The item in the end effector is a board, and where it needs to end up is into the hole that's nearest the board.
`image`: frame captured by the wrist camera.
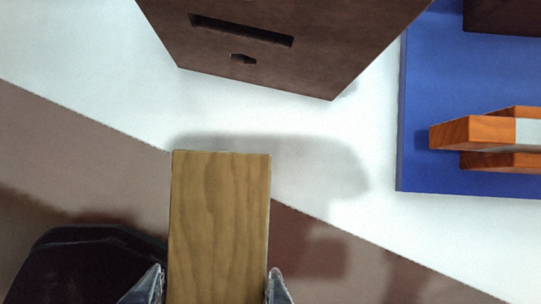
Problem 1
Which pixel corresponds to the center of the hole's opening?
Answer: [241, 31]
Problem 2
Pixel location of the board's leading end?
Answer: [223, 151]
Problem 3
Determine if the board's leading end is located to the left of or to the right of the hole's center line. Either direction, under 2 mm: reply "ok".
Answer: right
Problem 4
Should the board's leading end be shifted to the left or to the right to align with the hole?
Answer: left
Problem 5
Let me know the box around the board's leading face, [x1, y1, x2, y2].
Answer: [171, 148, 272, 154]
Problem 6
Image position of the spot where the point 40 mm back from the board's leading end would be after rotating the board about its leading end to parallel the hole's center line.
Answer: [190, 300]
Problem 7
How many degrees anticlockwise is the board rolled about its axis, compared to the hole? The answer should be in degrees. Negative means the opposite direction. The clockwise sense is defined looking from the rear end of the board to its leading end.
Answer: 6
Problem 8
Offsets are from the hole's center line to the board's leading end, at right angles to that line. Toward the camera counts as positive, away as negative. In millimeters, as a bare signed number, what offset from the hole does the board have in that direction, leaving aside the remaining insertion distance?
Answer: -2.0
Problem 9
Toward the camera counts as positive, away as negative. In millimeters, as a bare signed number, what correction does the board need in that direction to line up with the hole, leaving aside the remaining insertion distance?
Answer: 2.0
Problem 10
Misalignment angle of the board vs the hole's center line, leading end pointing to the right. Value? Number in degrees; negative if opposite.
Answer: -10
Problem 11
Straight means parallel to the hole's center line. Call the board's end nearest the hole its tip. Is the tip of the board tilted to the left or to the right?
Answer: The tip is tilted to the left.
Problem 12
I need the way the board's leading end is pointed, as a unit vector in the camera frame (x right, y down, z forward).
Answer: [0.05, -1.00, -0.03]
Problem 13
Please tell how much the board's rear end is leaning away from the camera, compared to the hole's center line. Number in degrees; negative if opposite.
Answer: 5
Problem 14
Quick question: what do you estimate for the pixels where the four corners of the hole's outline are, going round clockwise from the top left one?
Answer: [186, 12], [294, 36], [290, 49], [192, 27]
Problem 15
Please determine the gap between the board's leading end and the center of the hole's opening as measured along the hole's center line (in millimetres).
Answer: 32.5 mm
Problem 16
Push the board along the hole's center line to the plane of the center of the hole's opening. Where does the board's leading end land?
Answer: [249, 36]
